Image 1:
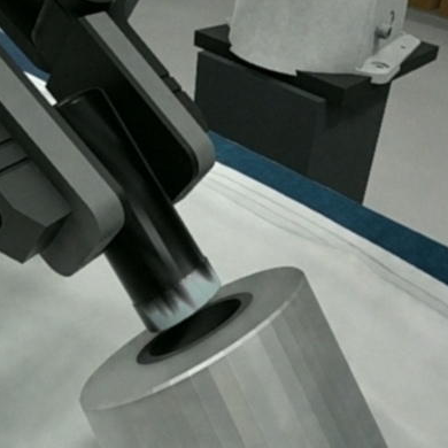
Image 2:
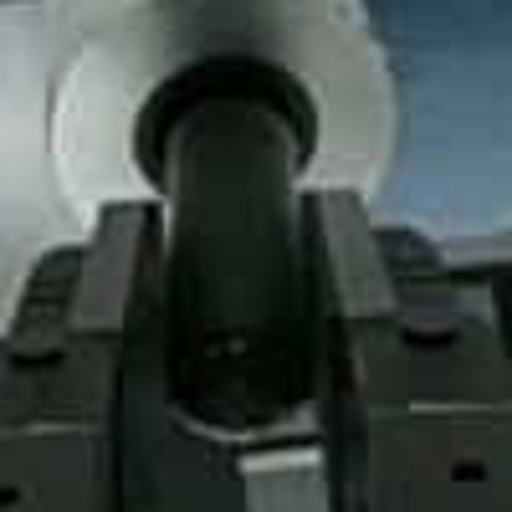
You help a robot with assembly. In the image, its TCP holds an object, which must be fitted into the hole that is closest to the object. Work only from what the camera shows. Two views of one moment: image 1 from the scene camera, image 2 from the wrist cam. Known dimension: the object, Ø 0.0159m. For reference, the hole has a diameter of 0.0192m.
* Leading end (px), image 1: (185, 306)
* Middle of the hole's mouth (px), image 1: (195, 325)
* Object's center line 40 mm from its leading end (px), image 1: (76, 125)
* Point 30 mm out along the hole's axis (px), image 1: (127, 183)
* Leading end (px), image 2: (231, 151)
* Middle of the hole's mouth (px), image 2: (226, 137)
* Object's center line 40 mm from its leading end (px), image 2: (239, 362)
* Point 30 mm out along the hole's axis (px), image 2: (258, 281)
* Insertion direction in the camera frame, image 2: [-0.11, -0.54, 0.84]
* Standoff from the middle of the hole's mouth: 0.41 cm
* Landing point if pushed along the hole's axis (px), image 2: (227, 134)
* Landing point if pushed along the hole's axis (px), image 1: (194, 325)
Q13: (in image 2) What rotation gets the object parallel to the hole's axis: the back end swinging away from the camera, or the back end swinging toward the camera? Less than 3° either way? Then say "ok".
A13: ok
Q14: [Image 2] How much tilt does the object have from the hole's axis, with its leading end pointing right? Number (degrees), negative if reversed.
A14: 6
